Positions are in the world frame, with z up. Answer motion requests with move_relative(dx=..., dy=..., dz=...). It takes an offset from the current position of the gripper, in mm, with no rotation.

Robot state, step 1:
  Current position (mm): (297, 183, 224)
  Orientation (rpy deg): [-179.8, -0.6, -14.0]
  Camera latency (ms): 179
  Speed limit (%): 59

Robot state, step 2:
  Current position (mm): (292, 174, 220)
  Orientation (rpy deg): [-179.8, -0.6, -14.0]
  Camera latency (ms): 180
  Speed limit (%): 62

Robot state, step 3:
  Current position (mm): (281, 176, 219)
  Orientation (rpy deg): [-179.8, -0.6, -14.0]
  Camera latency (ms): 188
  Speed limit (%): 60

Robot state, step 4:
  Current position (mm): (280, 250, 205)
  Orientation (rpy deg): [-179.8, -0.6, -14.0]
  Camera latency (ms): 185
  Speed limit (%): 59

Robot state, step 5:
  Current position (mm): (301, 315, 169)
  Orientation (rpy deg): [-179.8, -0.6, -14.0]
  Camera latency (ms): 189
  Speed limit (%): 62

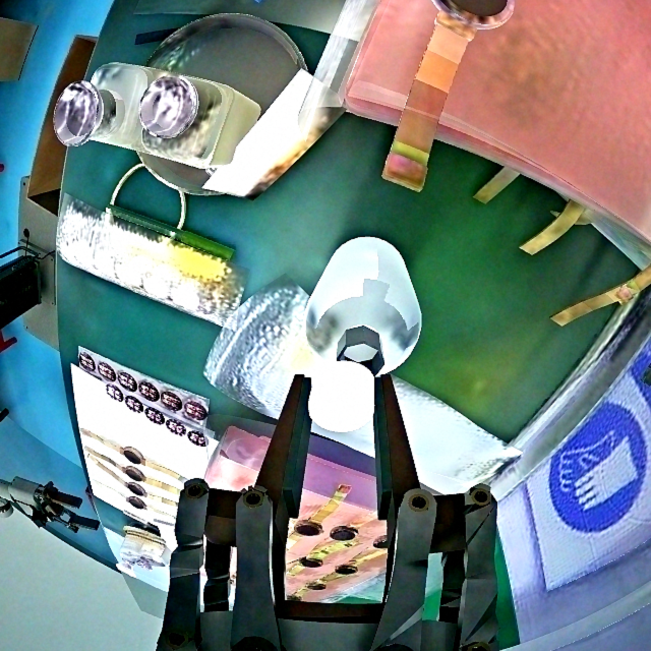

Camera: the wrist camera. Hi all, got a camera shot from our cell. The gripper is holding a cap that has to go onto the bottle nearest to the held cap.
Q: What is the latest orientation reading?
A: [-179.8, -0.6, -14.0]

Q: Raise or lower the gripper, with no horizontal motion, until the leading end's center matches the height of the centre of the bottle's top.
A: move_relative(dx=0, dy=0, dz=-12)

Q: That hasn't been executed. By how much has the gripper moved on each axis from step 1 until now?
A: (4, 132, -55)
